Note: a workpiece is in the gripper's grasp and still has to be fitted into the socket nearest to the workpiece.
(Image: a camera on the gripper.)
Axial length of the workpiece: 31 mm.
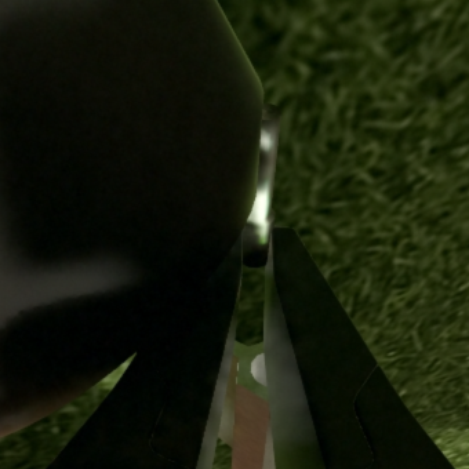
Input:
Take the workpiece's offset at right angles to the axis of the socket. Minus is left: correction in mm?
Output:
5.3 mm
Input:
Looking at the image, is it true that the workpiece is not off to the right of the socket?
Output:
Yes
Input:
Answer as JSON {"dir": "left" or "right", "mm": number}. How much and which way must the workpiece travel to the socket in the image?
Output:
{"dir": "right", "mm": 5.3}
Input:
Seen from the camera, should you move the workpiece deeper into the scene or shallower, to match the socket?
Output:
Shallower
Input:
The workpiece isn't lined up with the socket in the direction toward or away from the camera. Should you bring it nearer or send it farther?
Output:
Nearer
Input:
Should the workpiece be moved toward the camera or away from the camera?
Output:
toward the camera
